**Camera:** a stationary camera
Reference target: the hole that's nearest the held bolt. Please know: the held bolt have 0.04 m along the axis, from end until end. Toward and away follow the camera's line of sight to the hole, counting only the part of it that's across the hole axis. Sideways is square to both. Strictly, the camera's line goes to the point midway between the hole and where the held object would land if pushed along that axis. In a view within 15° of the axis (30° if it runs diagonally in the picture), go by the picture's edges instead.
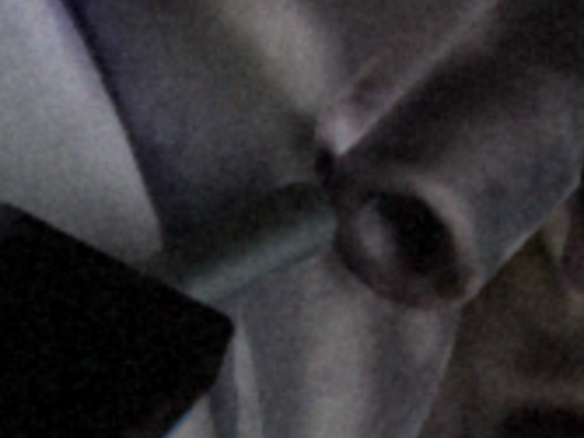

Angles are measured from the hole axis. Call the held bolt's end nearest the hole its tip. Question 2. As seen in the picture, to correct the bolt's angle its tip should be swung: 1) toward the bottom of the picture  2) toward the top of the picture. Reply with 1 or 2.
2
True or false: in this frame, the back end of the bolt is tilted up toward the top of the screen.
True
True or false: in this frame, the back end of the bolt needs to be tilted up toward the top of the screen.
False
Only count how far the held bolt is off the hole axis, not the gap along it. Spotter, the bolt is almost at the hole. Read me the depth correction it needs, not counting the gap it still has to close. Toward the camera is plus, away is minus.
+1.8 mm
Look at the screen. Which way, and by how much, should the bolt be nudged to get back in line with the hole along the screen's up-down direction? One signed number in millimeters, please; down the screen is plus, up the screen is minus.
+5.9 mm
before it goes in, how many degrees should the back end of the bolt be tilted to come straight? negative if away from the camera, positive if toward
-10°
